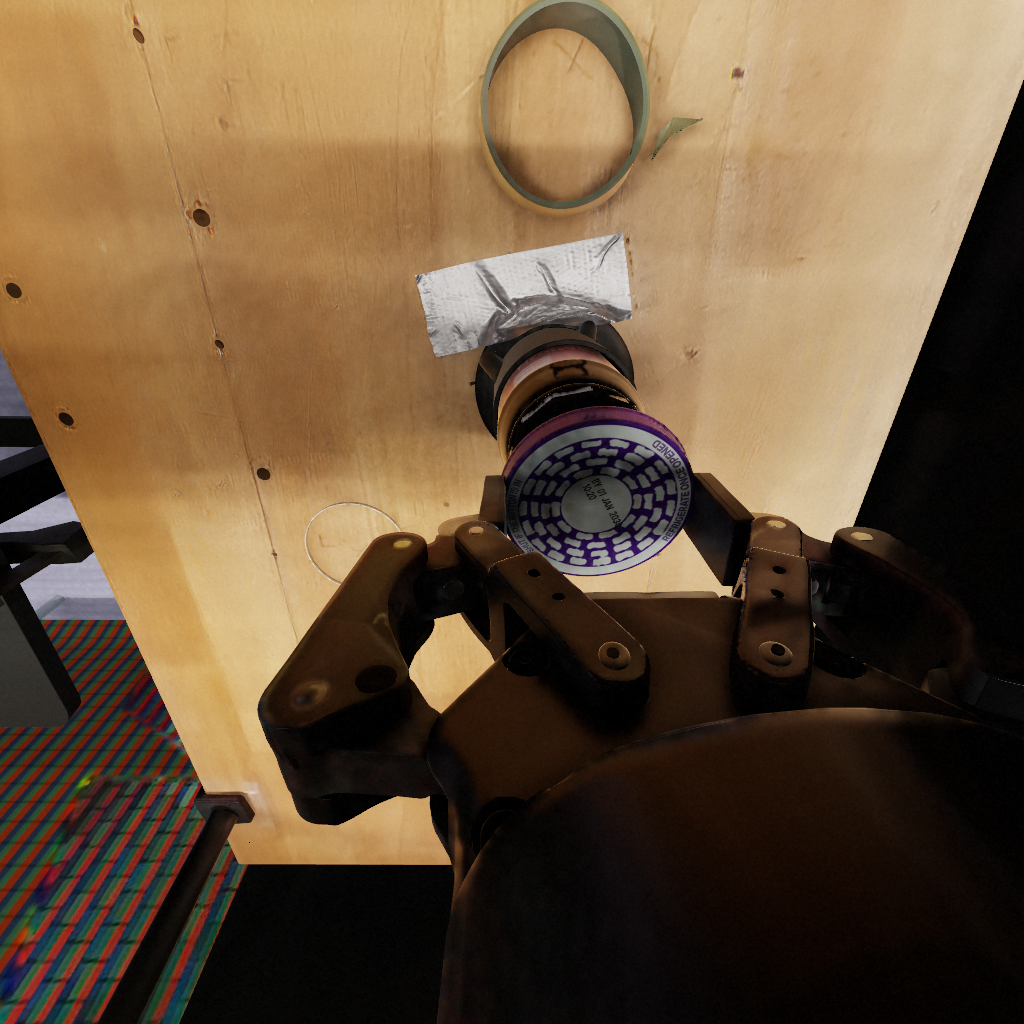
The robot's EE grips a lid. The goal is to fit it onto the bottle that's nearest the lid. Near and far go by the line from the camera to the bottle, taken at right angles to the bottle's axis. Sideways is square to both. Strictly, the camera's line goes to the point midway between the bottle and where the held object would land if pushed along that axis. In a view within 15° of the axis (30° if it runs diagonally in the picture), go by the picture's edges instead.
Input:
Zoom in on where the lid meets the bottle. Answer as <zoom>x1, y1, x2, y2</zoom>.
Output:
<zoom>430, 340, 730, 640</zoom>
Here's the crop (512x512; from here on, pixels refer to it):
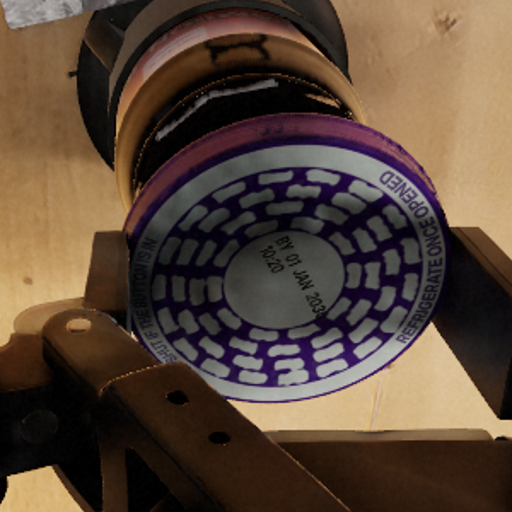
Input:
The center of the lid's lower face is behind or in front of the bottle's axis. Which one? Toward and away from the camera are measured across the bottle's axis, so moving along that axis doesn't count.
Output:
in front
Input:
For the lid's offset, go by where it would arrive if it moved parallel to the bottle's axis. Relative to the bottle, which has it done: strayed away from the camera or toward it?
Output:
toward
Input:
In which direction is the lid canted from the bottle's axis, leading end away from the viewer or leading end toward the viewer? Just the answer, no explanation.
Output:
toward
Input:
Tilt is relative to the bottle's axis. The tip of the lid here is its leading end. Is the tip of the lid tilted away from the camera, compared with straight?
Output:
No
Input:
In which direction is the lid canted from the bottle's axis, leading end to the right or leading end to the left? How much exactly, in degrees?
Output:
right, 3°
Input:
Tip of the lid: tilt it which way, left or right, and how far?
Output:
3° to the left
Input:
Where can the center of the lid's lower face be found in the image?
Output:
x=278, y=261
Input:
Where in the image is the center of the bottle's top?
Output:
x=259, y=209
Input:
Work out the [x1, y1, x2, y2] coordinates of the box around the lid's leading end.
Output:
[117, 111, 443, 380]
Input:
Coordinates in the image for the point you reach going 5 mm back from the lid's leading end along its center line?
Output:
x=282, y=275
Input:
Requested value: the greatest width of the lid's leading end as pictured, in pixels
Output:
330 px
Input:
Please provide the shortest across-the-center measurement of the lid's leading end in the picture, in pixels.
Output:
264 px
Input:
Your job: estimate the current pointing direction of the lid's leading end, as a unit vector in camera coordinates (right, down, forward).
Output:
[-0.01, -0.60, 0.80]
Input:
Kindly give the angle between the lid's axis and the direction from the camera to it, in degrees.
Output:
36°
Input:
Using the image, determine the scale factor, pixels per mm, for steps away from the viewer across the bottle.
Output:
3.7
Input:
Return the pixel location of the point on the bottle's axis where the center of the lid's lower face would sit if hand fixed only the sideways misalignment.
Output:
x=280, y=268
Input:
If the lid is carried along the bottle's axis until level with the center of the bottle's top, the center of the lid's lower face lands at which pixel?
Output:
x=257, y=204
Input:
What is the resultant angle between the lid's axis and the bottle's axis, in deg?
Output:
10°
